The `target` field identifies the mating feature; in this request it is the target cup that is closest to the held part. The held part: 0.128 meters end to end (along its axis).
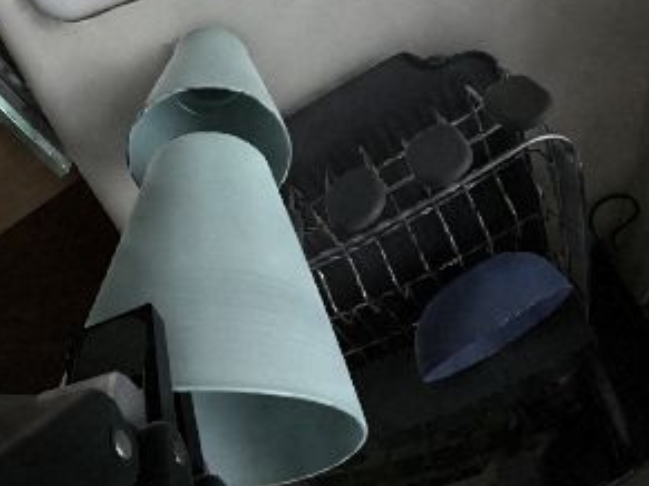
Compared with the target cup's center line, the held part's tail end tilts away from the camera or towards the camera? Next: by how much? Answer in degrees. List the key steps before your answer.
If it were straight, the held part would be seen about 39° from end-on
It's seen about 38° from end-on
Its tail end leans 39 - 38 = 1° towards the camera, so its leading end points away from the camera
Answer: 1° towards
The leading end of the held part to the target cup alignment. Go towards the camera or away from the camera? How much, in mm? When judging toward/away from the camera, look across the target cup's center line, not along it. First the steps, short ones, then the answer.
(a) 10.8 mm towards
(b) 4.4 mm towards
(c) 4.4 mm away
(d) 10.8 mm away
Leading end at (208, 180), target cup at (209, 158)
Gap along the axis ≈ 31.4 mm
Pushed straight in, it lands at (210, 142)
Its miss has a component of 16.8 px towards the camera
Scale that way ≈ 1.56 px/mm
Offset = 16.8 / 1.56 = 10.8 mm
Answer: d
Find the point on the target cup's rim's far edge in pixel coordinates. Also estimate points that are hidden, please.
(207, 217)
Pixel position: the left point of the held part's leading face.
(148, 178)
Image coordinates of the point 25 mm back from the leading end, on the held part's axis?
(208, 216)
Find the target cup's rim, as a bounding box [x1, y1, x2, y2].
[129, 87, 288, 217]
